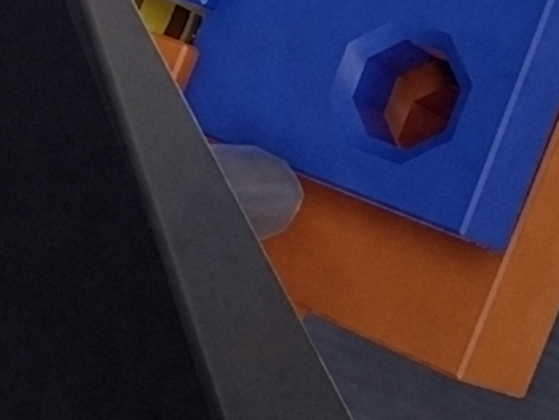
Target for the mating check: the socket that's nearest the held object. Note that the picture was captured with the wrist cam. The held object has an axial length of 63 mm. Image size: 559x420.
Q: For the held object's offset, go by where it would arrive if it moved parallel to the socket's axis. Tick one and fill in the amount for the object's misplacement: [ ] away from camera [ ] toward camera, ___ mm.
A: Away from camera, 1.3 mm

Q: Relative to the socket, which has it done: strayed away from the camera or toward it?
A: away

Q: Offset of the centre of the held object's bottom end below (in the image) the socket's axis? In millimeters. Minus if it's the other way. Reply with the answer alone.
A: 9.8

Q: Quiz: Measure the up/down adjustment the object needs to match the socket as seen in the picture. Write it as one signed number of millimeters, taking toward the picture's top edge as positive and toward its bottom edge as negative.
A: +9.8 mm

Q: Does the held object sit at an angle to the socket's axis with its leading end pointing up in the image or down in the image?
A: up

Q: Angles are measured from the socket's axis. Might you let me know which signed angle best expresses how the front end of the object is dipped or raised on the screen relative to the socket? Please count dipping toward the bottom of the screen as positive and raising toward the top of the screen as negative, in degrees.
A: -10°

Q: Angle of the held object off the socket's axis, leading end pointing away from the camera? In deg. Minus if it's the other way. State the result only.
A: 4

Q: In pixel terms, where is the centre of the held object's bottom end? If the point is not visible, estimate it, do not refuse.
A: [287, 194]

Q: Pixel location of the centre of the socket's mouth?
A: [398, 90]

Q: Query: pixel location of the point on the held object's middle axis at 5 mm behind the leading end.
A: [253, 194]

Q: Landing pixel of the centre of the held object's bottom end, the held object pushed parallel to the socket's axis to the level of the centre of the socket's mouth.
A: [324, 209]
